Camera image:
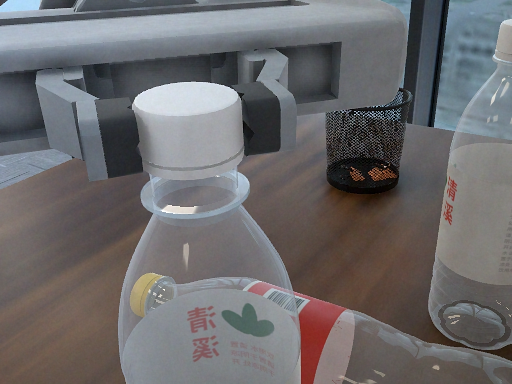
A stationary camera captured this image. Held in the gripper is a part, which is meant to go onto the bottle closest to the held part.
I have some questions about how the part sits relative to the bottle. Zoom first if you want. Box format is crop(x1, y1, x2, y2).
crop(100, 60, 320, 280)
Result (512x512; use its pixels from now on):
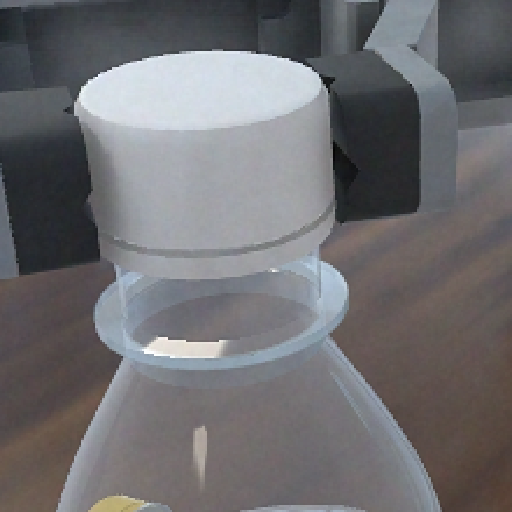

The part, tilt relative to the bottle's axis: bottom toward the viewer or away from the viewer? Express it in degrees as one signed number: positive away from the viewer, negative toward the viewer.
+2

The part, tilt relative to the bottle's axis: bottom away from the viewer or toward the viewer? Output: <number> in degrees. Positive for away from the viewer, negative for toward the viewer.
+2

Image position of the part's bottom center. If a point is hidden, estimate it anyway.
[213, 223]

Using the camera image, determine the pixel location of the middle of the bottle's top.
[221, 293]

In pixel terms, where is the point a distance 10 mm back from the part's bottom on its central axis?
[207, 150]

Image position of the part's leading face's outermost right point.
[334, 214]

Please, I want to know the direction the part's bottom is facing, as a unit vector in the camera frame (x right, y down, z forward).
[0.02, 0.87, 0.49]

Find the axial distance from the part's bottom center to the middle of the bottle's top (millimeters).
9.9

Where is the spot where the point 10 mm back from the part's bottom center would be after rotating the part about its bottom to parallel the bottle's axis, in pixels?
[205, 149]

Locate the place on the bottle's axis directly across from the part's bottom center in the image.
[214, 223]

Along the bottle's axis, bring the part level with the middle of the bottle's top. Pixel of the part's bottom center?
[220, 292]
